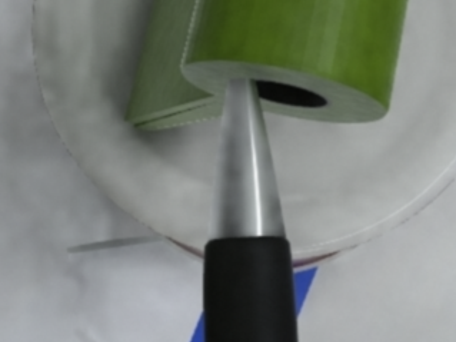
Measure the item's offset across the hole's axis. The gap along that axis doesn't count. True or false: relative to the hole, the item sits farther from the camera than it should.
False
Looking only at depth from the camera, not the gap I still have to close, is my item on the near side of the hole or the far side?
It's on the near side.
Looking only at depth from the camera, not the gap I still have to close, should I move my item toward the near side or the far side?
Toward the far side.
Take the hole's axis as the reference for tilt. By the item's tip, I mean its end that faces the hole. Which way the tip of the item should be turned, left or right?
It should be turned to the right.
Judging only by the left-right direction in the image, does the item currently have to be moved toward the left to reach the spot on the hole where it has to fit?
No
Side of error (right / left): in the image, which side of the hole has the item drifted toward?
Left
